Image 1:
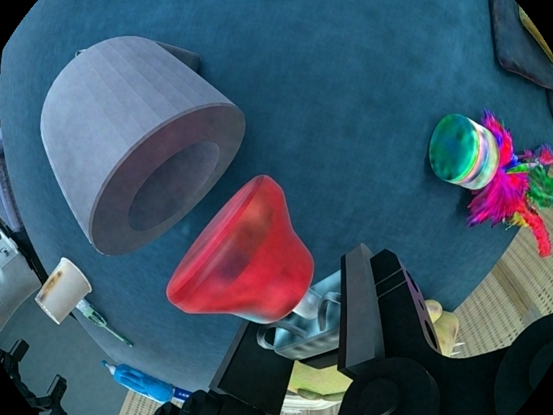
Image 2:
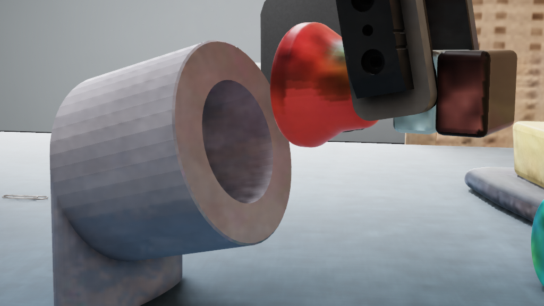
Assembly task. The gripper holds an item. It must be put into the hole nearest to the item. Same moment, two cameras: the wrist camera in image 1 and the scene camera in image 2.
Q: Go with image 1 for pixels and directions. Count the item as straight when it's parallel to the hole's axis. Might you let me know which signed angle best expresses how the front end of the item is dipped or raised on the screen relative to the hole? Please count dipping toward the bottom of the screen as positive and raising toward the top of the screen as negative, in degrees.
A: +6.1°
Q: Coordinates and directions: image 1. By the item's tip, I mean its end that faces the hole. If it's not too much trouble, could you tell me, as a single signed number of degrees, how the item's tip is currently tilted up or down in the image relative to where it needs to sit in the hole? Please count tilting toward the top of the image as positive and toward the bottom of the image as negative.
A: -6.1°
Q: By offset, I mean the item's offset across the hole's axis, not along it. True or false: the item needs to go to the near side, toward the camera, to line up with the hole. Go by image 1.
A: False
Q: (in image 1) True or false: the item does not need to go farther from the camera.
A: False
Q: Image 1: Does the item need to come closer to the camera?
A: No.
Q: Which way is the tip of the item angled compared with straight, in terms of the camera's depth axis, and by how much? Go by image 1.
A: Toward the camera, 13.8°
